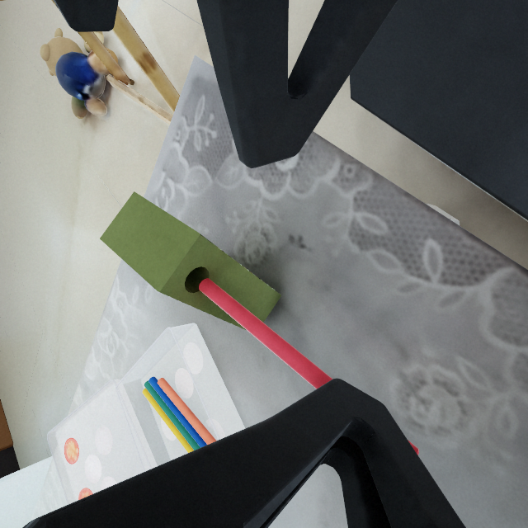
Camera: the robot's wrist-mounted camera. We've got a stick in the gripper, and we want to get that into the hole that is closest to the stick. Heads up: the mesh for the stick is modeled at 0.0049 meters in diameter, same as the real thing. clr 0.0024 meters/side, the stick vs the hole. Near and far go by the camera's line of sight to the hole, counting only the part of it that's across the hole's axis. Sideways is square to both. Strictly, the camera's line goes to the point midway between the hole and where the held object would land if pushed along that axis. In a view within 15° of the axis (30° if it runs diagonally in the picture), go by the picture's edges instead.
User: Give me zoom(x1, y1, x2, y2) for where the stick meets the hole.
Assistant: zoom(160, 220, 280, 340)
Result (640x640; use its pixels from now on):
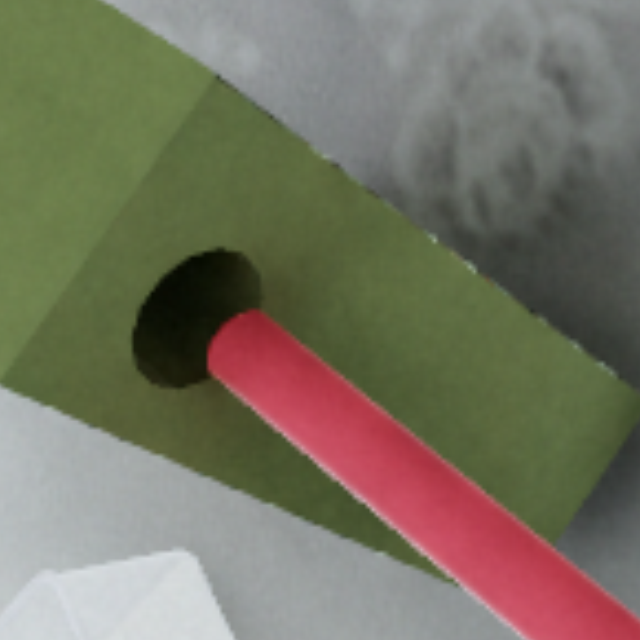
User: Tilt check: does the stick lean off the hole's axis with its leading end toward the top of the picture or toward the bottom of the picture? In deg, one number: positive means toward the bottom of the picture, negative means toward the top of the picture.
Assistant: -2
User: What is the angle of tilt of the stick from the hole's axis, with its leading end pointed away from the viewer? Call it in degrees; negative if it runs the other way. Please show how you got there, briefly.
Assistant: If it were straight, the stick would be seen about 49° from end-on
It's seen about 59° from end-on
Its back end leans 59 - 49 = 10° away from the viewer, so its leading end points toward the viewer
Final answer: -10
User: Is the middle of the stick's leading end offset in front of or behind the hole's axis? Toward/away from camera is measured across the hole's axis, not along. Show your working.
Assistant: Leading end at (233, 339), hole at (198, 319)
Gap along the axis ≈ 0.6 mm
Pushed straight in, it lands at (226, 334)
Its miss has a component of 31.2 px away from the viewer
Scale that way ≈ 10.91 px/mm
Offset = 31.2 / 10.91 = 2.9 mm
Final answer: behind
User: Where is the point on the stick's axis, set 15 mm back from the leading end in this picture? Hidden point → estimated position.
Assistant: (403, 481)
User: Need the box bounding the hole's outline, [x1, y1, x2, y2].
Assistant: [132, 249, 262, 387]
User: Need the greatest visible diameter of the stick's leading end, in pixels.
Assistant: 79
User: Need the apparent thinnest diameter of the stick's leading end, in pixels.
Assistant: 40
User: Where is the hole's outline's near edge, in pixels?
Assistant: (154, 285)
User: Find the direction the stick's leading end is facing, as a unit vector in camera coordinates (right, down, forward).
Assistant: [-0.74, -0.52, 0.43]
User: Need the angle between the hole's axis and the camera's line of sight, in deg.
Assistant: 48
